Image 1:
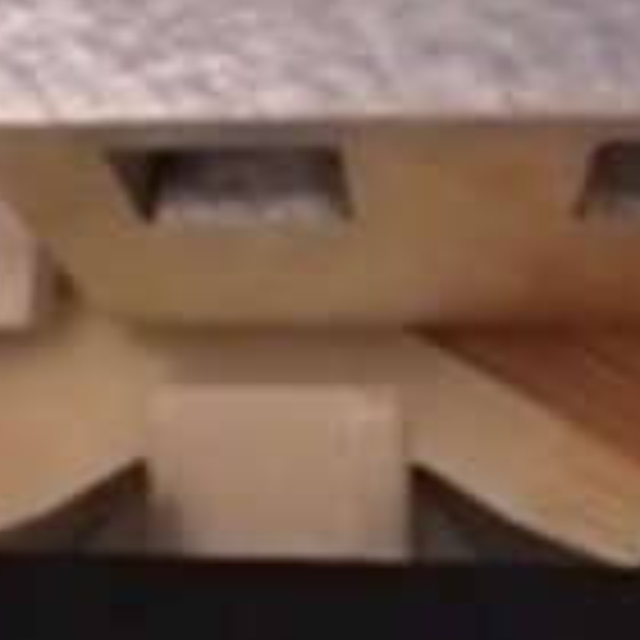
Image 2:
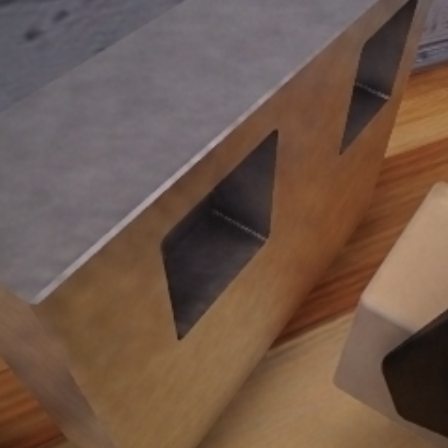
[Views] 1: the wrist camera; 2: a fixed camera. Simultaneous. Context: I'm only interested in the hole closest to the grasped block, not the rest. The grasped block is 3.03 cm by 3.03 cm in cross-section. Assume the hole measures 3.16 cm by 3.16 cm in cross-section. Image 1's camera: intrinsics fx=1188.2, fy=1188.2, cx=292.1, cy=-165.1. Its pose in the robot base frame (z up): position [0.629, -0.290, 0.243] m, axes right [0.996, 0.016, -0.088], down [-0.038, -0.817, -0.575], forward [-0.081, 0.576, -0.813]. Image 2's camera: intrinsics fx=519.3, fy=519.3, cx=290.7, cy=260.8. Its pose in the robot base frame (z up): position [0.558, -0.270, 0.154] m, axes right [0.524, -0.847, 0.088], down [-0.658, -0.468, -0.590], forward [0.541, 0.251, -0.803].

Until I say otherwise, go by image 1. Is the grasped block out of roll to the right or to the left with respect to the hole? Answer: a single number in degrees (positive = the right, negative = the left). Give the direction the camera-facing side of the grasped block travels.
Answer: 1

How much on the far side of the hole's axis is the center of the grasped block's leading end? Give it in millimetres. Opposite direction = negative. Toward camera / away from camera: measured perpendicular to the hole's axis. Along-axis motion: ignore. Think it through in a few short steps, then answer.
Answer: Image 1: leading end at (288, 406), hole at (234, 188)
Image 2: leading end at (381, 284), hole at (226, 239)
Let g be the gap along the axis, d the offset away from image 1's camera, and s the offset to the right in image 1
s ≈ 8.0 mm
In image 1 it looks 26.2 mm out along the axis: 0.95 g + 0.32 d - 0.01 s = 26.2
In image 2 it looks -6.4 mm across the axis (down is positive): 0.63 d - 0.77 s = -6.4
Solving: g = 27.8 mm, d = -0.4 mm
Final answer: -0.4

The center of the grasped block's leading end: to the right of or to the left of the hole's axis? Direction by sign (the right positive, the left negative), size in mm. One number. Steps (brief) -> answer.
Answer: Leading end at (288, 406), hole at (234, 188)
Gap along the axis ≈ 27.9 mm
Pushed straight in, it lands at (292, 188)
Its miss has a component of 57.3 px to the right
Scale that way ≈ 7.14 px/mm
Offset = 57.3 / 7.14 = 8.0 mm
Final answer: 8.0

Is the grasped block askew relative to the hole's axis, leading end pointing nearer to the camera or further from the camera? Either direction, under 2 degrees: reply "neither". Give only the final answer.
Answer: neither

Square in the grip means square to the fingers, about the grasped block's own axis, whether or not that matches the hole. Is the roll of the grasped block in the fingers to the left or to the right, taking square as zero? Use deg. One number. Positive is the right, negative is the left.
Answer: -5

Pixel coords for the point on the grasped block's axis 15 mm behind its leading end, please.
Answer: (285, 544)

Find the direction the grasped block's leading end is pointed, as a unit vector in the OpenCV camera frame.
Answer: [0.02, -0.81, 0.59]

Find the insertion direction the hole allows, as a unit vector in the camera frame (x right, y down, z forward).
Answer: [0.02, -0.82, 0.58]

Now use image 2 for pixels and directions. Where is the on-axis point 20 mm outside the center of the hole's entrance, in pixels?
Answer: (321, 292)

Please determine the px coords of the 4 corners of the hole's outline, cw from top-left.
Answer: (159, 240), (279, 124), (269, 238), (178, 343)

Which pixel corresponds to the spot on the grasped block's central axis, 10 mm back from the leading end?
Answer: (432, 311)

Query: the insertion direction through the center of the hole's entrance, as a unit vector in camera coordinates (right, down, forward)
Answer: [-0.85, -0.47, 0.25]

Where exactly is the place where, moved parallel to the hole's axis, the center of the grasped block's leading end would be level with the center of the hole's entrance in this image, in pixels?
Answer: (251, 214)

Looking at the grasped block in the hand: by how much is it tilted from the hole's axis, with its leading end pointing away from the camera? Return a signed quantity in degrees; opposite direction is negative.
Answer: 1
